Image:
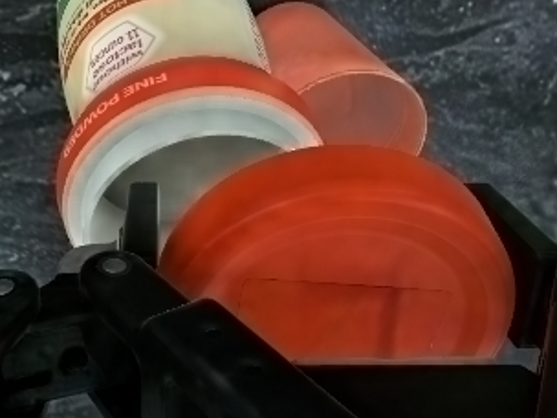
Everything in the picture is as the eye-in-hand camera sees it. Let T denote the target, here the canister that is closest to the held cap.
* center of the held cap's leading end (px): [323, 286]
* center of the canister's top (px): [207, 229]
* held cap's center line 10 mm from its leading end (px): [332, 320]
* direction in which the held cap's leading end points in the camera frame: [-0.03, -0.52, 0.86]
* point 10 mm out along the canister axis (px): [214, 257]
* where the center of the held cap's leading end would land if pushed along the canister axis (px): [284, 195]
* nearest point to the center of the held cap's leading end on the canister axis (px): [232, 325]
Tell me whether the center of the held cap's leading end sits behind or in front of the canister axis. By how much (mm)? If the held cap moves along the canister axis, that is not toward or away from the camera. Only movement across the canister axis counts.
in front, 2.8 mm
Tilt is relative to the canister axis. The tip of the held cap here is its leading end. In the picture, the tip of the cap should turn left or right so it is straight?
left
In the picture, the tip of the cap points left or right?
right
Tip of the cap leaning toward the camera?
No
